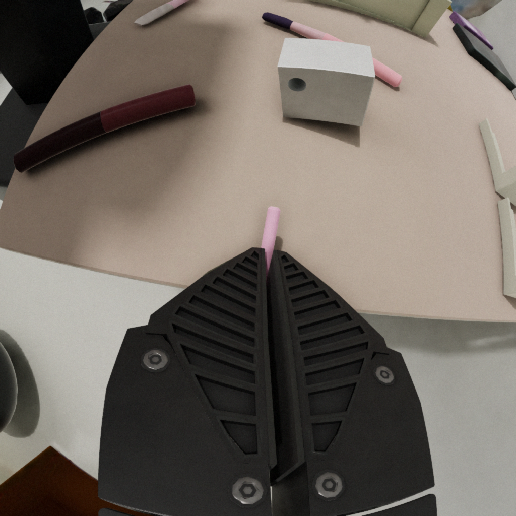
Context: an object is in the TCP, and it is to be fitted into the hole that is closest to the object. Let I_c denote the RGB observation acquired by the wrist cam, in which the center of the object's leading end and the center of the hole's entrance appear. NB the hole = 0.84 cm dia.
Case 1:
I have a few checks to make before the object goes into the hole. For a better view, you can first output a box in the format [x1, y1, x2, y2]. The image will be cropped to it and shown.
[140, 30, 390, 280]
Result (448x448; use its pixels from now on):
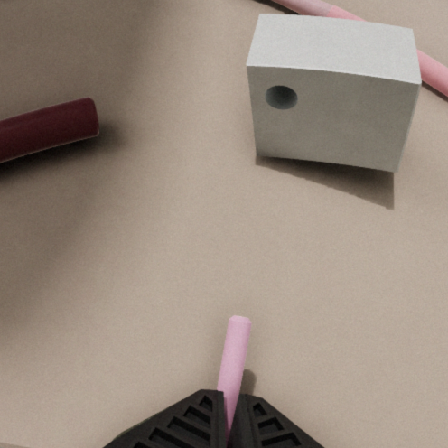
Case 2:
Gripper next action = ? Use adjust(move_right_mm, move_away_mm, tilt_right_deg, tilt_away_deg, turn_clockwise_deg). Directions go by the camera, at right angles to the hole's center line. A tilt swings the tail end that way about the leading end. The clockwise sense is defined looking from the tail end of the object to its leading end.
adjust(0.4, -0.6, 0, -27, 0)
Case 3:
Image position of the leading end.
[241, 316]
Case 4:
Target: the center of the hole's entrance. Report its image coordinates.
[281, 97]
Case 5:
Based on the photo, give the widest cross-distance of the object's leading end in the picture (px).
23 px
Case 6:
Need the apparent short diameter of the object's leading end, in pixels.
2 px
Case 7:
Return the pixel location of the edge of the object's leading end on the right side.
[252, 318]
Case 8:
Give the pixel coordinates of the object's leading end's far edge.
[241, 316]
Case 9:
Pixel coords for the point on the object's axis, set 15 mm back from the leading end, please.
[227, 393]
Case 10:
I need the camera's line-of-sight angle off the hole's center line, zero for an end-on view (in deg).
40°
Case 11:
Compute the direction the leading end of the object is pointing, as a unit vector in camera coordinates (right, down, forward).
[0.16, -0.95, -0.27]
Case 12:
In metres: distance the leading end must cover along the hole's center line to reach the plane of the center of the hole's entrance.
0.0624 m
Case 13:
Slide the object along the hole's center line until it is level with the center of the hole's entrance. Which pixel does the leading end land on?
[279, 99]
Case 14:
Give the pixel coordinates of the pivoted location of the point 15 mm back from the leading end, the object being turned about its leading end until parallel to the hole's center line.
[227, 393]
